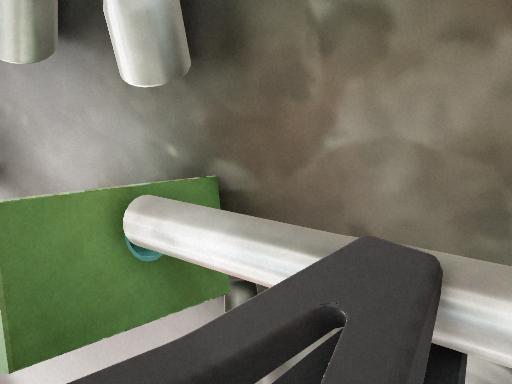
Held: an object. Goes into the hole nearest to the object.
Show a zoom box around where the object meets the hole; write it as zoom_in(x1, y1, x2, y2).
zoom_in(20, 60, 270, 310)
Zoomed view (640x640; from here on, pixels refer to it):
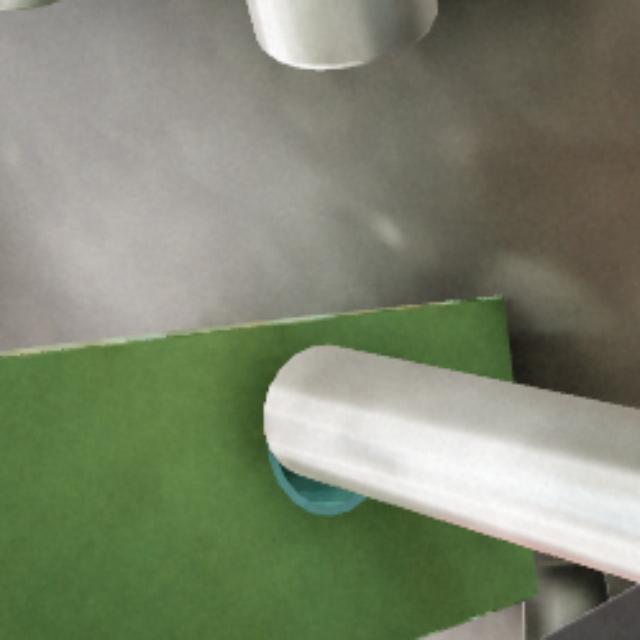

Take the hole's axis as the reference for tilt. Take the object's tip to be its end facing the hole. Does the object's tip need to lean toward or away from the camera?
It needs to lean toward the camera.

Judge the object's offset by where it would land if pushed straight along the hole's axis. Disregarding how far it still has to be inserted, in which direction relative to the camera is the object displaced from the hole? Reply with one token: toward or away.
toward

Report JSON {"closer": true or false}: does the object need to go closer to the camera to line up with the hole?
{"closer": false}

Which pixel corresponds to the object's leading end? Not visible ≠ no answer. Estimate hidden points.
[312, 408]

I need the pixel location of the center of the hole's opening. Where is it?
[330, 432]

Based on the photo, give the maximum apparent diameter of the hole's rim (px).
146 px

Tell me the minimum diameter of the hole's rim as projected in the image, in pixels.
108 px

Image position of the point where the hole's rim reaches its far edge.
[382, 429]

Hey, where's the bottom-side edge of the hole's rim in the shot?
[332, 506]

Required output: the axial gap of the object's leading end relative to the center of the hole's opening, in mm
3.7 mm

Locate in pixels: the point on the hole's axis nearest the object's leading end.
[355, 431]

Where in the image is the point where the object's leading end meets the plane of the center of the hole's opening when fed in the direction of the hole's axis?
[286, 409]
